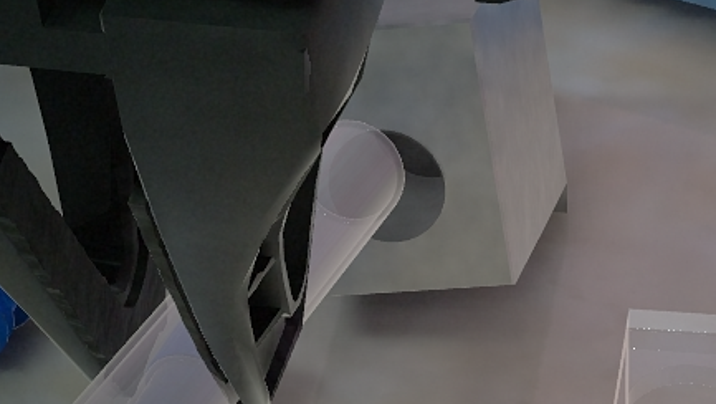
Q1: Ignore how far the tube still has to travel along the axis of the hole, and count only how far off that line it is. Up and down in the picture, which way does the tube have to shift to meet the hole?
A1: Down
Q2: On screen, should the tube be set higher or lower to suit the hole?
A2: lower
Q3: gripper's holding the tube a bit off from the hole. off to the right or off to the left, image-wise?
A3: to the left
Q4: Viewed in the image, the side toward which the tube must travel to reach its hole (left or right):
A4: Right
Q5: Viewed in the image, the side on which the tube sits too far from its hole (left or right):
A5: Left
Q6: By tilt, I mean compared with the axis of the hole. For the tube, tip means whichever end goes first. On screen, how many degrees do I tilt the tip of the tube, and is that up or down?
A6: 3.1°, up
